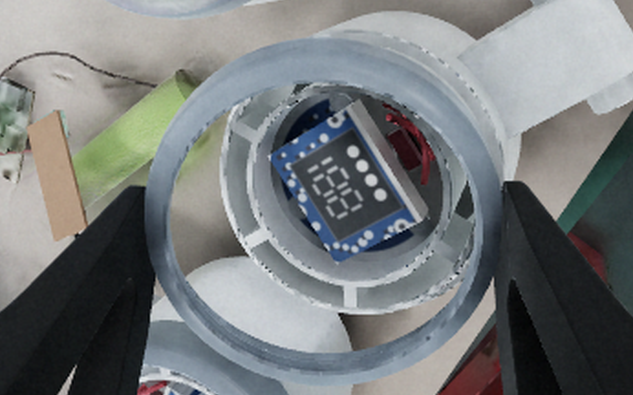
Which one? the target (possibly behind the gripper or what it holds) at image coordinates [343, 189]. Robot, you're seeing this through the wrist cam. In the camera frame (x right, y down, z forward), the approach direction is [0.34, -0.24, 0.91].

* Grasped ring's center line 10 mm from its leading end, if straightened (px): x=303, y=230
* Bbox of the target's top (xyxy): [219, 53, 484, 316]
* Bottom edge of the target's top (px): x=341, y=315
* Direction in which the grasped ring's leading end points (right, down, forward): [0.06, -0.28, 0.96]
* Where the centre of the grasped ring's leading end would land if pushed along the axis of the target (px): x=341, y=189
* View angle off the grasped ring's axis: 22.0°
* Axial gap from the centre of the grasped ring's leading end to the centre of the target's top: 11 mm
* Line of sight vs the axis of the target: 25.1°
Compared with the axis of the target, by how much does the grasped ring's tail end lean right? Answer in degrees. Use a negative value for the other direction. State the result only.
16.3
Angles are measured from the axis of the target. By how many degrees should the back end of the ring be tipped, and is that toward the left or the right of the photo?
16.3°, toward the left.
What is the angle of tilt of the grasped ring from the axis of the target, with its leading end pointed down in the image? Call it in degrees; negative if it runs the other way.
-1.2
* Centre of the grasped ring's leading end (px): x=323, y=209
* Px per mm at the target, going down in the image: 5.1
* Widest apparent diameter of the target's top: 278 px
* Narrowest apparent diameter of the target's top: 250 px
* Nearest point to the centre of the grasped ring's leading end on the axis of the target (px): x=325, y=209
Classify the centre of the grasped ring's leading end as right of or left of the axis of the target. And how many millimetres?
0 mm
